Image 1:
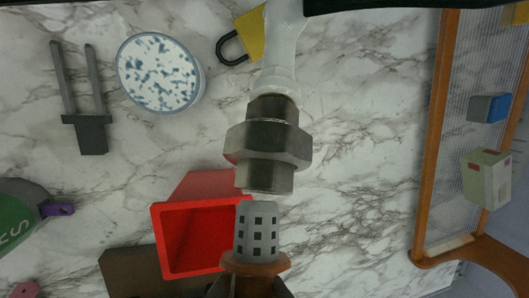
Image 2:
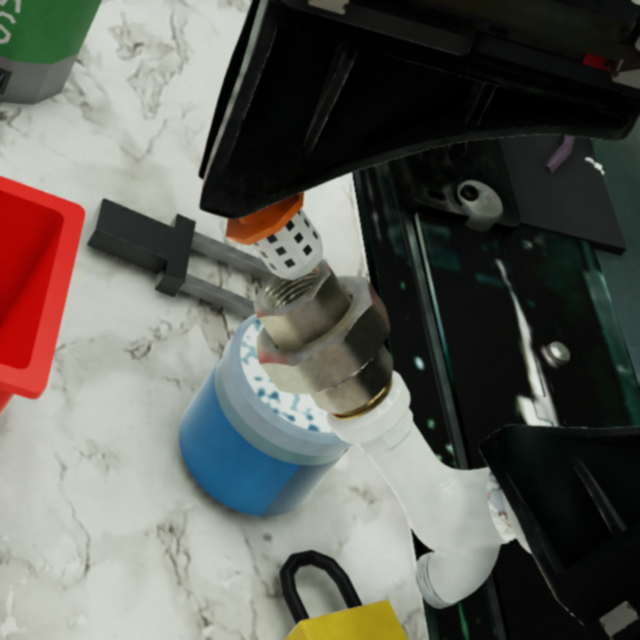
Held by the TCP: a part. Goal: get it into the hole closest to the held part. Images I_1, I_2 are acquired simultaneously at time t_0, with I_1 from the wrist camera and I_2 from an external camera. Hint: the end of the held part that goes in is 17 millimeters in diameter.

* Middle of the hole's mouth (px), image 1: (263, 192)
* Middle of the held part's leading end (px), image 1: (258, 200)
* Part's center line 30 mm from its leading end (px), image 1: (253, 284)
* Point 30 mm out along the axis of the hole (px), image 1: (256, 267)
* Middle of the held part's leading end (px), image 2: (302, 263)
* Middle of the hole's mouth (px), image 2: (289, 285)
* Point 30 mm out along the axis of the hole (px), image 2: (238, 209)
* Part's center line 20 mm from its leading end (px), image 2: (268, 215)
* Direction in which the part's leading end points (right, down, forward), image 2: [0.51, 0.69, 0.51]
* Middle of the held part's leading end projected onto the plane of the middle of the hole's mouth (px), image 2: (309, 272)
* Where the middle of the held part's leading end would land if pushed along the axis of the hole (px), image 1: (259, 191)
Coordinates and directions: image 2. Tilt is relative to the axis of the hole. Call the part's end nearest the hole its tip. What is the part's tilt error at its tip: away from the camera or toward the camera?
The tip is off by 3° away from the camera.
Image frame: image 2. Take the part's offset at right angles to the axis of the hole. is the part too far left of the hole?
no
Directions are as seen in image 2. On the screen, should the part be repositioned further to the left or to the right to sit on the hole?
It should be repositioned further to the left.
